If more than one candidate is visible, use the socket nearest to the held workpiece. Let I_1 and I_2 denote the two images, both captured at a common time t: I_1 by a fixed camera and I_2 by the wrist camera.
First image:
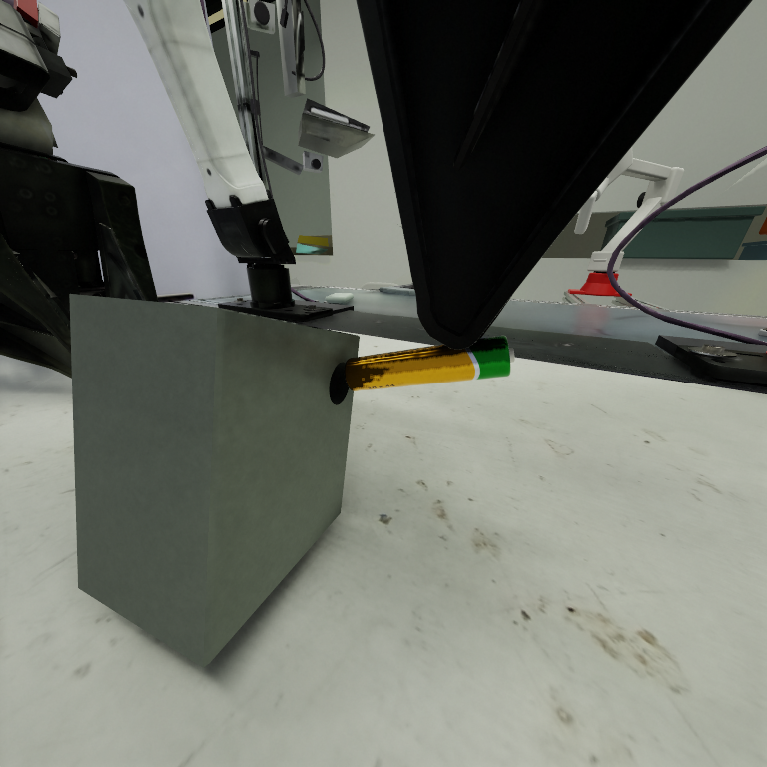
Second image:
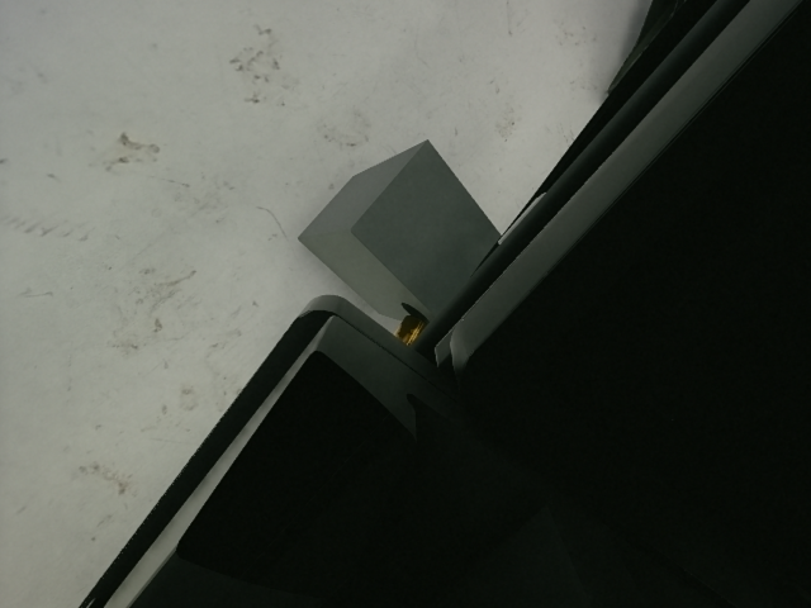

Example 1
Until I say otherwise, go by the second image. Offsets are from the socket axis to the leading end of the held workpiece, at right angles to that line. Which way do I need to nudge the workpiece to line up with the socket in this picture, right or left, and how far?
Left, 2.6 mm
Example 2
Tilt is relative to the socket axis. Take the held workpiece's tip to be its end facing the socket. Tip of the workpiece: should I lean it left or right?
Right.
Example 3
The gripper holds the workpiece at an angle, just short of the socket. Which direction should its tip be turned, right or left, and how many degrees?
Right, 5 degrees
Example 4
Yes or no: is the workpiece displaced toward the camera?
Yes
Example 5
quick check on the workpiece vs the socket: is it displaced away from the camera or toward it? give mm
toward the camera, 1.9 mm
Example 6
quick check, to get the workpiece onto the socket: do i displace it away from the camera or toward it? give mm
away from the camera, 1.9 mm
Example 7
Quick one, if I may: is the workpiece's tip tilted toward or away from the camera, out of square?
Away
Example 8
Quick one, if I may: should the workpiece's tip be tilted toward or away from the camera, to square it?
Toward
